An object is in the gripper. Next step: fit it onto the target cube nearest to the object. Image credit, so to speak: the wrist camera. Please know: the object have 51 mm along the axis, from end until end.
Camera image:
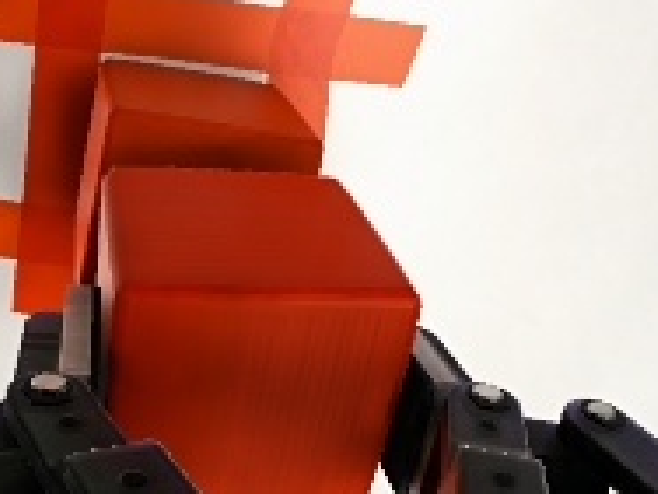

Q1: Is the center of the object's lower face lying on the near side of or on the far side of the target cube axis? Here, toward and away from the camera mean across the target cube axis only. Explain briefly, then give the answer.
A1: Leading end at (214, 278), target cube at (199, 229)
Gap along the axis ≈ 13.3 mm
Pushed straight on, it lands at (206, 250)
Its miss has a component of 22.4 px to the far side
Scale that way ≈ 4.0 px/mm
Offset = 22.4 / 4.0 = 5.6 mm
=> Far side

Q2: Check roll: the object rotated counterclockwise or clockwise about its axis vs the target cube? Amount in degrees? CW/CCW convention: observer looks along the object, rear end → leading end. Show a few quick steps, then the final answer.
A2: Across its leading end, its midline runs from (97, 274) to (325, 281)
Matched to the target cube, that would run from (99, 262) to (322, 292)
So it's rolled about 7° counterclockwise
=> Counterclockwise, 7°

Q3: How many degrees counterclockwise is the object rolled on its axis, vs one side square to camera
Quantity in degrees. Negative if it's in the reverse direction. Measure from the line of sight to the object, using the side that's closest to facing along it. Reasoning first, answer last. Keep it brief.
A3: Across its leading end, its midline runs from (97, 274) to (325, 281)
Square to the camera, that would run from (102, 308) to (325, 246)
So it's rolled about 20° clockwise
=> -20

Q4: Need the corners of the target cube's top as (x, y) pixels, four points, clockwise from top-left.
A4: (109, 107), (329, 143), (275, 335), (74, 309)

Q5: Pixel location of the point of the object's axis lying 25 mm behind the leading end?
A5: (231, 341)

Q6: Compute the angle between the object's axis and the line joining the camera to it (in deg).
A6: 30°

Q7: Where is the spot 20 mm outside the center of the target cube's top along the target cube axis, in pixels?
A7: (211, 270)

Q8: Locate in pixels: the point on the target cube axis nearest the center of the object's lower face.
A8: (207, 255)

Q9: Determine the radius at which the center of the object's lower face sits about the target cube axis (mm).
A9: 5.6 mm
